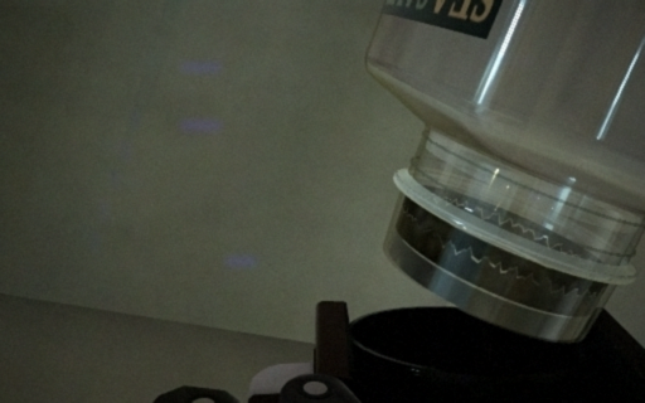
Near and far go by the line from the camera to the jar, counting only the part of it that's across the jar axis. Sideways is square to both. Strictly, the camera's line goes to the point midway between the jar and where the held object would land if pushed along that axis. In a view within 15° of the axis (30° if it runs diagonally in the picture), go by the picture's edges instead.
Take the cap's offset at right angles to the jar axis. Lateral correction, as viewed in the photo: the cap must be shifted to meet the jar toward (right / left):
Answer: Left
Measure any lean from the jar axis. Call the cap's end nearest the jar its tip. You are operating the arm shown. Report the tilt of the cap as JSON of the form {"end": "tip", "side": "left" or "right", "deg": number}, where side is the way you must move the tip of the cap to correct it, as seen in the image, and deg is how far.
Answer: {"end": "tip", "side": "right", "deg": 21}
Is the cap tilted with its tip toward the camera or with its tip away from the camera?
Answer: It's tilted 3° with its tip away from the camera.
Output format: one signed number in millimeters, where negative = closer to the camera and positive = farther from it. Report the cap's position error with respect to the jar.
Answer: -6.9
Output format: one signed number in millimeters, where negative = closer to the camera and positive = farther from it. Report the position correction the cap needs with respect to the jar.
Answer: 6.9
